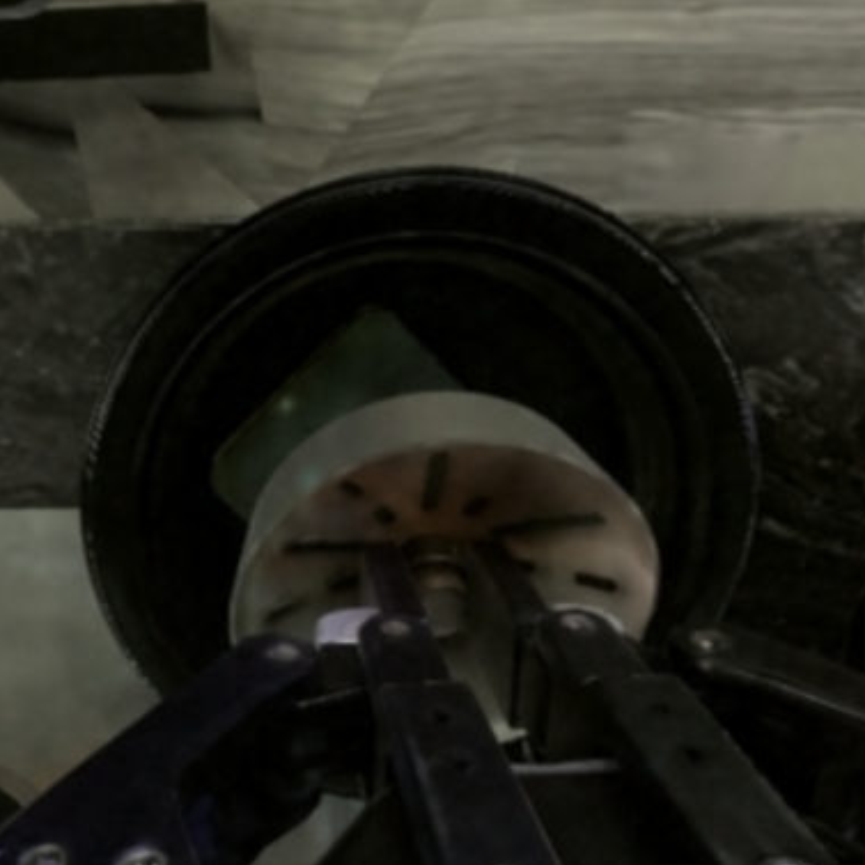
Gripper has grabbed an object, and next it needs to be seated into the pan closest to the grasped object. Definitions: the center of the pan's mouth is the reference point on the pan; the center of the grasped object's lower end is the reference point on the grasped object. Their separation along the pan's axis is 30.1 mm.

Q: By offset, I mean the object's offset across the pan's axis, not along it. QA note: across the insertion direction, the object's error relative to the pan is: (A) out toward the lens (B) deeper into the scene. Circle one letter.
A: A
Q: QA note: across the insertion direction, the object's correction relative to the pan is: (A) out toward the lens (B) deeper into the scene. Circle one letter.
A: B
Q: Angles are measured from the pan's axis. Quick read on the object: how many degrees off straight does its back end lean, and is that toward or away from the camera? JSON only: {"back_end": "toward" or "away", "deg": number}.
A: {"back_end": "away", "deg": 16}
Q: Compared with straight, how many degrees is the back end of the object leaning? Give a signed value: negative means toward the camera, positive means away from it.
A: +16°
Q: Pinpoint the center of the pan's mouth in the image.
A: [415, 539]
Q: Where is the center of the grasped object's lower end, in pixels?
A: [423, 549]
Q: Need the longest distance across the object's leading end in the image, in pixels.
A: 359 px
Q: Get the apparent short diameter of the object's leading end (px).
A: 275 px
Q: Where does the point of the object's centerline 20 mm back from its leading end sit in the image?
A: [439, 610]
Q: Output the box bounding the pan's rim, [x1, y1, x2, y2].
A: [129, 230, 712, 778]
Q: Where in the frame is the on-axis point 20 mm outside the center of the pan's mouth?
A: [424, 569]
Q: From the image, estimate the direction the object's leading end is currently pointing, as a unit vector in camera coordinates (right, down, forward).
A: [-0.03, -0.60, 0.80]
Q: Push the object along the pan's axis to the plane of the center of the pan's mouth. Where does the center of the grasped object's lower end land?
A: [408, 505]
